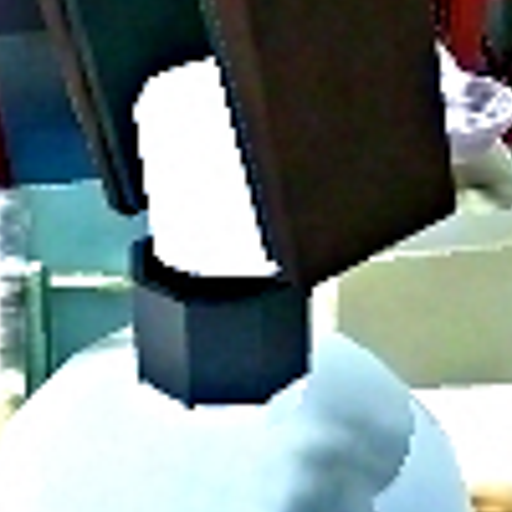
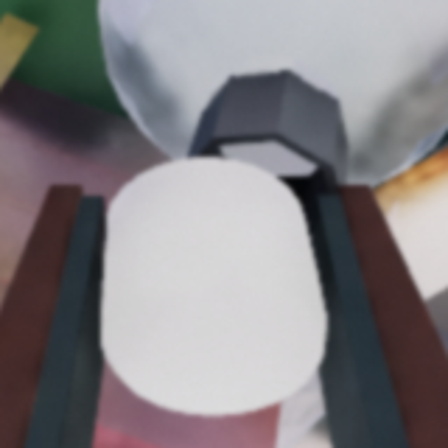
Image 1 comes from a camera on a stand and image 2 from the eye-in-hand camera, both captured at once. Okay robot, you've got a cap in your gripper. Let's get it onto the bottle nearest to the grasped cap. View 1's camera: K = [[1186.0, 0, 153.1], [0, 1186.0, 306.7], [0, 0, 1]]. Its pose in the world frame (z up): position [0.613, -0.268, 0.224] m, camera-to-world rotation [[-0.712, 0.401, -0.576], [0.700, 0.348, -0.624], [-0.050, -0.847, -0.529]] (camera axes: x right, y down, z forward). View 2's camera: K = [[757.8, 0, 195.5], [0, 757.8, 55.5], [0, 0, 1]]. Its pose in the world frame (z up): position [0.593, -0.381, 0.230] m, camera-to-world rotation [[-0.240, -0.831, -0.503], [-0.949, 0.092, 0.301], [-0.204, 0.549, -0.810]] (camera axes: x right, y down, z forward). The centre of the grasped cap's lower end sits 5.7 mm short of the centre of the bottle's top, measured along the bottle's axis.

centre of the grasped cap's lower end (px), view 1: (273, 231)
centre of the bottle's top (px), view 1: (220, 257)
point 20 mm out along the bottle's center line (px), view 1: (216, 105)
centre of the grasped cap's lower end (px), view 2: (205, 232)
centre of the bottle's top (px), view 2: (260, 195)
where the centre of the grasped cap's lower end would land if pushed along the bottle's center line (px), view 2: (212, 204)
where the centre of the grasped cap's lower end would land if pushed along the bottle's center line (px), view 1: (273, 273)

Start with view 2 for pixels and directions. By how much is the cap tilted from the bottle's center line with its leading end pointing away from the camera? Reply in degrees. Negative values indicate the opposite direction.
2

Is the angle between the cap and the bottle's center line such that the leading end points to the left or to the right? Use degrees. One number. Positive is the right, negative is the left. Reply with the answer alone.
-12

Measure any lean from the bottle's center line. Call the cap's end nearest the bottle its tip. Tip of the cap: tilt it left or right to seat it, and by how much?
Right by 12°

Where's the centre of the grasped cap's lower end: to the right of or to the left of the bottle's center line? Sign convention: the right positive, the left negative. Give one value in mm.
-6.5

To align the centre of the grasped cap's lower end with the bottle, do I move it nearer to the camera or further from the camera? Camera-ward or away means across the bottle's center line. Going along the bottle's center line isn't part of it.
nearer

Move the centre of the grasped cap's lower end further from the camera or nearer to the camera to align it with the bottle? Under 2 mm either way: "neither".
nearer

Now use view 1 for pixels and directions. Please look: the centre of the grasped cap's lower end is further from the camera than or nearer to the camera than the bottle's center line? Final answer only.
nearer

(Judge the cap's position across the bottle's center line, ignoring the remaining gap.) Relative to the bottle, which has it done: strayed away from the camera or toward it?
toward

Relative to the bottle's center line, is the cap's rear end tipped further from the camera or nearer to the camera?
further

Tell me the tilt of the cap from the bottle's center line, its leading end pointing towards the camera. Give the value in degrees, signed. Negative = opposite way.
10
